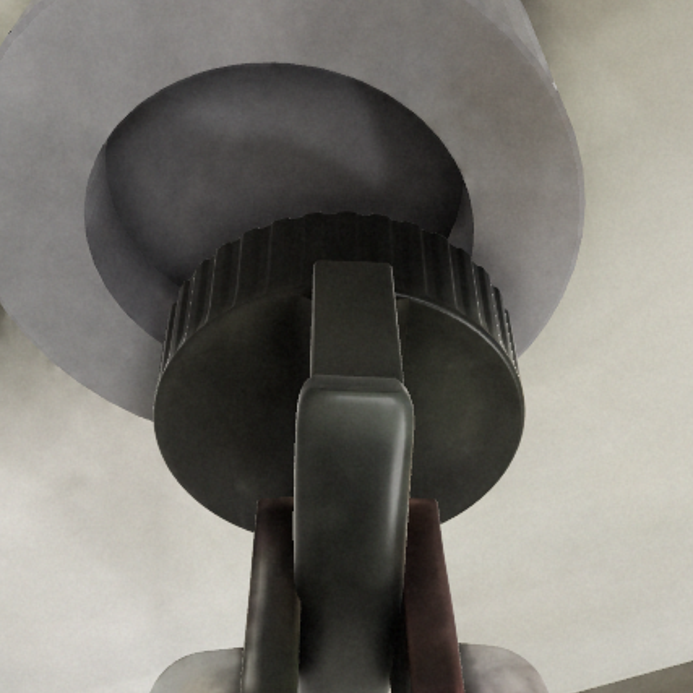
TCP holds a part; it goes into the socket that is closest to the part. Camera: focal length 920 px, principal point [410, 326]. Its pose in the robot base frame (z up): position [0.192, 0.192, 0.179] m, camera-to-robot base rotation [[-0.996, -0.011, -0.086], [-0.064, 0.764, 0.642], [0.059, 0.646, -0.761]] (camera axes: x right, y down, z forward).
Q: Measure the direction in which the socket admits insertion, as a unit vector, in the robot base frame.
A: [0.00, 0.00, -1.00]
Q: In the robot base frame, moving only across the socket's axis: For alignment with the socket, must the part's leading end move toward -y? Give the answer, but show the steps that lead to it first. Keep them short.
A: Move to the right ≈ -11.8 mm, along [-1.00, 0.03, 0.00]
Move further from the camera ≈ -25.5 mm, along [0.03, 1.00, 0.00]
y: -11.8 × 0.03 + -25.5 × 1.0 = -25.9 mm
Final answer: Yes
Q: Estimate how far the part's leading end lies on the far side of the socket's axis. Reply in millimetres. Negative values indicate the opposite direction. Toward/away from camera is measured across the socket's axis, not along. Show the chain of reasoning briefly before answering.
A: Leading end at [341, 356], socket at [282, 243]
Gap along the axis ≈ 1.9 mm
Pushed straight in, it lands at [341, 349]
Its miss has a component of 103.4 px further from the camera
Scale that way ≈ 4.05 px/mm
Offset = 103.4 / 4.05 = 25.5 mm
Final answer: +25.5
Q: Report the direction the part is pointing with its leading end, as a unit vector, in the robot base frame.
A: [0.01, 0.02, -1.00]
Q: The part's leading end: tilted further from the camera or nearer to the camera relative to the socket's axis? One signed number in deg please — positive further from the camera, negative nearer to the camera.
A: +1
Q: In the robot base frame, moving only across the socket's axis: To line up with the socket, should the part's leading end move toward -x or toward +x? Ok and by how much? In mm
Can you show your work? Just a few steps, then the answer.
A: Move to the right ≈ -11.8 mm, along [-1.00, 0.03, 0.00]
Move further from the camera ≈ -25.5 mm, along [0.03, 1.00, 0.00]
x: -11.8 × -1.0 + -25.5 × 0.03 = 11.0 mm
Final answer: 11.0 mm +x
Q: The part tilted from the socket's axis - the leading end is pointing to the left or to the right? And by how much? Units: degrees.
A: 1 degree left
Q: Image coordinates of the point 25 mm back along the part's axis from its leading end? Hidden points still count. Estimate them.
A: [343, 447]
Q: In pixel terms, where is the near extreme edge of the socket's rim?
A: [284, 62]
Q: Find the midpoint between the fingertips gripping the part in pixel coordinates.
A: [344, 539]
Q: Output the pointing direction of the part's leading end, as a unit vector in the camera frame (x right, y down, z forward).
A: [-0.07, -0.63, 0.77]
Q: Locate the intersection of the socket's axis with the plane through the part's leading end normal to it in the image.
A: [282, 249]
